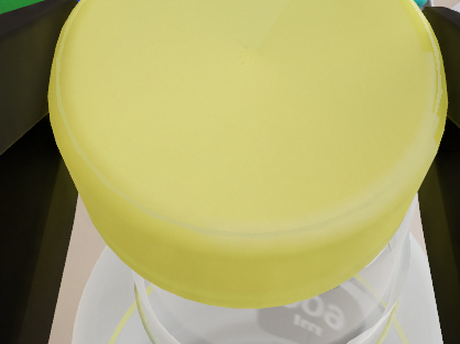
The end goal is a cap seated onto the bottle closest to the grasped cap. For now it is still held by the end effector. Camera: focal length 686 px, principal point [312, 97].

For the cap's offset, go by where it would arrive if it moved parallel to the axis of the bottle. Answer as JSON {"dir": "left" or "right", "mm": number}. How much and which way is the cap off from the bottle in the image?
{"dir": "left", "mm": 3.3}

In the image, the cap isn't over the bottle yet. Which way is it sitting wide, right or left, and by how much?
Left, 3.3 mm

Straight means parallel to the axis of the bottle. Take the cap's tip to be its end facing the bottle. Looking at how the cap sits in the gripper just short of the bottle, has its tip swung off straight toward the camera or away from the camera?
Its tip has swung 8° away from the camera.

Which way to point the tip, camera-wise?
Toward the camera.

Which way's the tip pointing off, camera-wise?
Away from the camera.
